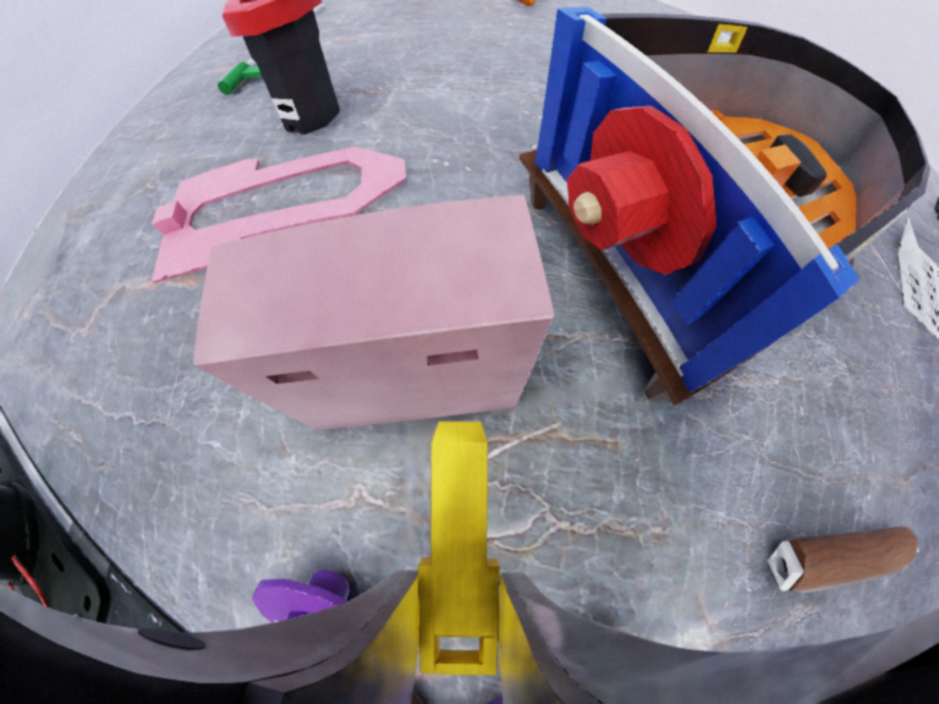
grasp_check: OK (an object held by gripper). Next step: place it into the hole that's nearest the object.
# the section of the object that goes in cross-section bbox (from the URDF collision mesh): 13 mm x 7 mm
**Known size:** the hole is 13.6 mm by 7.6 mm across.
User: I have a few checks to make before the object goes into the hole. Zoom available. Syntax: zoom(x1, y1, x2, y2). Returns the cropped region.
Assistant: zoom(240, 270, 650, 680)
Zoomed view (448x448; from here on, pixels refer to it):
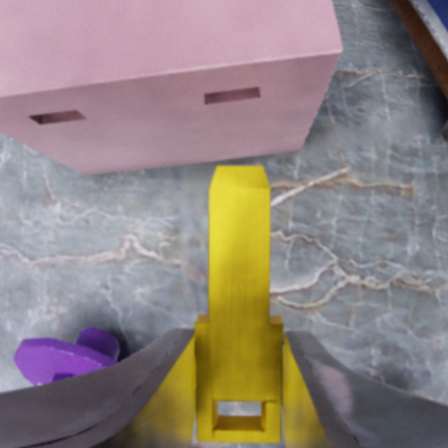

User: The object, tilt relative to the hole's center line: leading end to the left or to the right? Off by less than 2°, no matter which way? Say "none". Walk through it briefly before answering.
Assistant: Leading end at (240,165)
50 mm back along its center line: (239,382)
If it were straight, that would be at (270,391)
The difference has a component of 30.5 px to the left
At about 4.61 px/mm, that's 30.5 / 4.61 = 6.6 mm
Its tail end leans asin(6.6 / 50) = 8° that way, so its leading end points to the right
Final answer: Right

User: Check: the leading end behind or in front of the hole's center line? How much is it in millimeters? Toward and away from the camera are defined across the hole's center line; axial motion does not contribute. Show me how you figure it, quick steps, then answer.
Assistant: Leading end at (240,165), hole at (231,95)
Gap along the axis ≈ 17.7 mm
Pushed straight in, it lands at (230,90)
Its miss has a component of 5.7 px toward the viewer
Scale that way ≈ 1.46 px/mm
Offset = 5.7 / 1.46 = 3.9 mm
Final answer: 3.9 mm in front

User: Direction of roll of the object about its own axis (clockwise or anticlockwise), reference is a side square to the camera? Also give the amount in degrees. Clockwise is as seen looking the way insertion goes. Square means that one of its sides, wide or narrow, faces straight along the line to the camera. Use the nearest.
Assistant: 2° anticlockwise

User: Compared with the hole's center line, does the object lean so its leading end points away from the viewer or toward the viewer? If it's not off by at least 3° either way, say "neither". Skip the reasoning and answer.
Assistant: Toward

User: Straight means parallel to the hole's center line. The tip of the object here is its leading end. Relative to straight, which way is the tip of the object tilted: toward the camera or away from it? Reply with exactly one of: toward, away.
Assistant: toward

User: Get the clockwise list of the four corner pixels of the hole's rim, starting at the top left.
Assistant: (201,94), (260,86), (260,97), (205,104)
